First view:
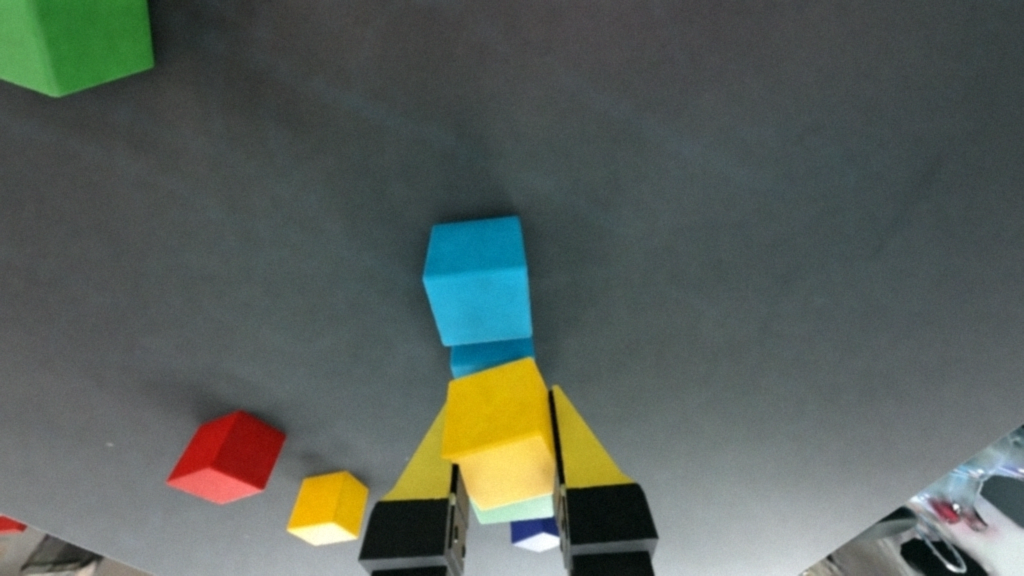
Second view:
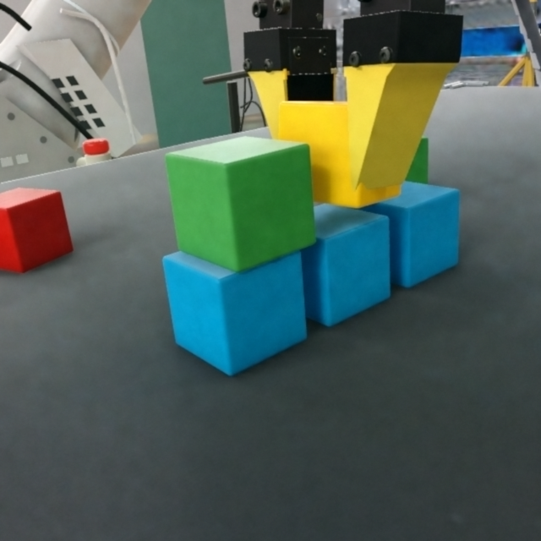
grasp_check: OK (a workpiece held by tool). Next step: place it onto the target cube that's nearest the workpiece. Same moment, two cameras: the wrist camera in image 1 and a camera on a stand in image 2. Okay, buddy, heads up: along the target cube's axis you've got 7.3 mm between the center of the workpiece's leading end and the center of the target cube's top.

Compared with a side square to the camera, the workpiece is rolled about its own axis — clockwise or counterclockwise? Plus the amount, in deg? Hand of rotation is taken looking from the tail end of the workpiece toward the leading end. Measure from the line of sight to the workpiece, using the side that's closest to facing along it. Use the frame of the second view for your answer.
Clockwise, 29°

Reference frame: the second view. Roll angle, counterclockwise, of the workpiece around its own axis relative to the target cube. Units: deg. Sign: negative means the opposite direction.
15

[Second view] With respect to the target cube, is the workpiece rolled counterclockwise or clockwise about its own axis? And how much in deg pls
Counterclockwise, 15°

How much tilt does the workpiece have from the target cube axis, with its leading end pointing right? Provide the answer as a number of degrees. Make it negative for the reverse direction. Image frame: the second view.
-6

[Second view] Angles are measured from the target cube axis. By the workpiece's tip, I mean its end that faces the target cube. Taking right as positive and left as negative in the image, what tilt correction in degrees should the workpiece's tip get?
6°

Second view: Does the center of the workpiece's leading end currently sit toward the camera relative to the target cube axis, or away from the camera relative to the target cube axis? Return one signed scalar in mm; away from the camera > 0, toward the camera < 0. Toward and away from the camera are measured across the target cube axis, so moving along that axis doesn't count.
0

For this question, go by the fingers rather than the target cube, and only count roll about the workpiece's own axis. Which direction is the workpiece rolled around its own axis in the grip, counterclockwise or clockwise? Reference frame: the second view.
Counterclockwise

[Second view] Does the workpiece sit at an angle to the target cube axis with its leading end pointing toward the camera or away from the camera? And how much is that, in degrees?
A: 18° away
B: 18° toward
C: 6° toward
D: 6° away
C

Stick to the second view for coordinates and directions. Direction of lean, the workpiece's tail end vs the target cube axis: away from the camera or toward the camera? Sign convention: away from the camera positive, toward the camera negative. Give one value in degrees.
6

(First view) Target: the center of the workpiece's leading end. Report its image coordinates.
(505, 396)

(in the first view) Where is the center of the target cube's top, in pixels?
(497, 386)

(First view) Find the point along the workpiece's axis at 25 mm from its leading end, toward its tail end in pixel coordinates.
(507, 460)

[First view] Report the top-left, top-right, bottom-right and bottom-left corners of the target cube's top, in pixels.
(449, 365), (535, 356), (538, 404), (463, 412)

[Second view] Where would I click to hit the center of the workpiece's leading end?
(339, 196)

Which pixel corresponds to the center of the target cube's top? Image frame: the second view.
(325, 219)

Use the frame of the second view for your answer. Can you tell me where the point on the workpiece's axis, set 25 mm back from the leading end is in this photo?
(343, 118)

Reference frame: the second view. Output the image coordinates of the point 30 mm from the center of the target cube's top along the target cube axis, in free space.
(320, 128)

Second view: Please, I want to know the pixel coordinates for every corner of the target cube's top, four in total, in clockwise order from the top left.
(261, 222), (326, 201), (391, 215), (324, 240)

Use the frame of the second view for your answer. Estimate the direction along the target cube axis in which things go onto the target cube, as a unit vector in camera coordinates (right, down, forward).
[0.09, 0.93, 0.37]

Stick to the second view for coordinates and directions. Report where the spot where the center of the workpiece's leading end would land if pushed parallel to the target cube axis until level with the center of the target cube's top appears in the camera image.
(340, 218)

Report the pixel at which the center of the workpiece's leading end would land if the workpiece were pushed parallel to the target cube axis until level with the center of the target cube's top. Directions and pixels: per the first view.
(504, 379)
